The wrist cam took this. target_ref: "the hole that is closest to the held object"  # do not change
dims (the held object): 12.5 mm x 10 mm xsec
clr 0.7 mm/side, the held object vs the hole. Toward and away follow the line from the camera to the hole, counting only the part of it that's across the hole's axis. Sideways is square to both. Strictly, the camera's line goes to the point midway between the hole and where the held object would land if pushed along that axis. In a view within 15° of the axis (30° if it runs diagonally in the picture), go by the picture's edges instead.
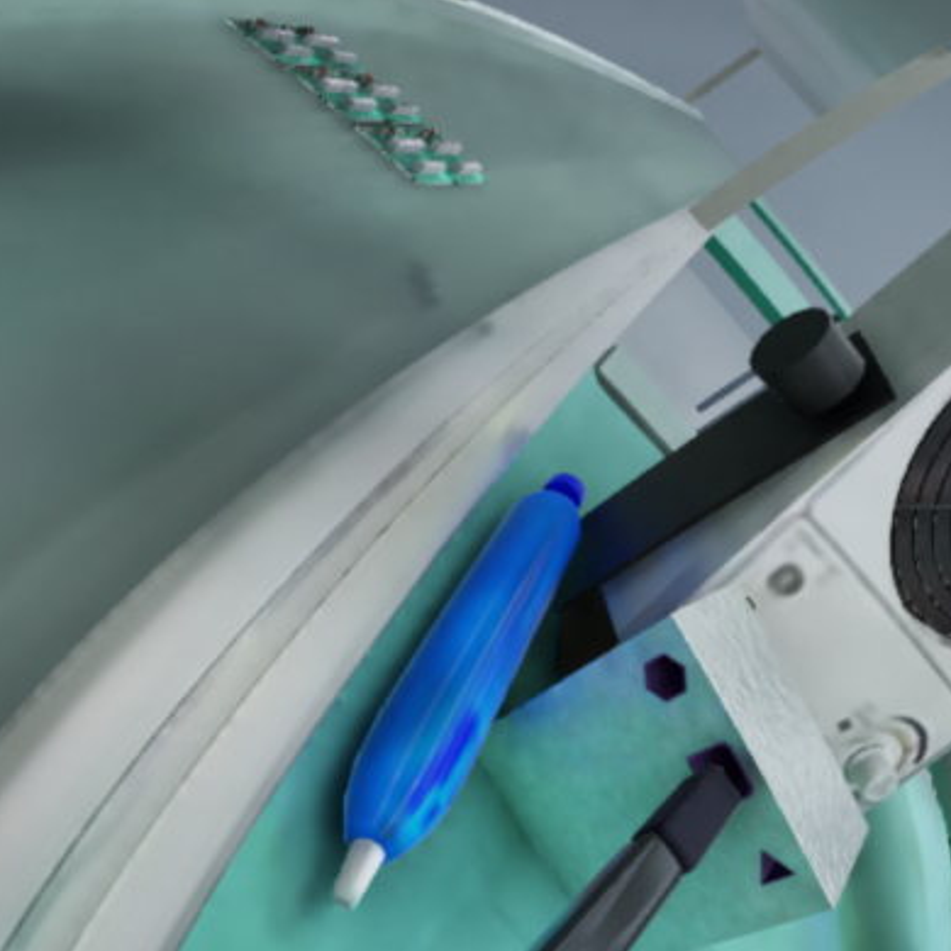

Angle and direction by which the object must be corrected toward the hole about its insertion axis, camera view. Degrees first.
5° clockwise
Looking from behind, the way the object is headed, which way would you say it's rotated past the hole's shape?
Counterclockwise.
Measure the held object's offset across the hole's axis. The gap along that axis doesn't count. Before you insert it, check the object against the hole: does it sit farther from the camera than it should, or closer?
Farther
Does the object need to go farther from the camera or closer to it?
Closer to the camera, by 3 mm.
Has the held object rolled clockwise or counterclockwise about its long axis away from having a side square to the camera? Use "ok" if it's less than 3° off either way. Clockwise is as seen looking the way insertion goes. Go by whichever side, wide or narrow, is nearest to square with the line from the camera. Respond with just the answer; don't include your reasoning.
Clockwise
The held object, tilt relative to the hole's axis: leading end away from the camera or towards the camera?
Away
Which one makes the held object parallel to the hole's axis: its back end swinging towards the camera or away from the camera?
Away
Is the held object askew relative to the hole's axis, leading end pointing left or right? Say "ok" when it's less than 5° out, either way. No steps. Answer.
ok
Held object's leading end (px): (716, 788)
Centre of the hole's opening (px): (721, 775)
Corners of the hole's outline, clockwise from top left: (688, 759), (726, 742), (753, 792), (716, 807)
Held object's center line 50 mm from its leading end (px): (637, 886)
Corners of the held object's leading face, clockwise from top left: (687, 777), (718, 759), (745, 798), (713, 816)
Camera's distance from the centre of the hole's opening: 19.2 cm
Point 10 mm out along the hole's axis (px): (706, 791)
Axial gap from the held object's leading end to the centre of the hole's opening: 1 mm
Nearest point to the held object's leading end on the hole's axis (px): (719, 777)
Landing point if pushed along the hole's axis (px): (717, 786)
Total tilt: 3°
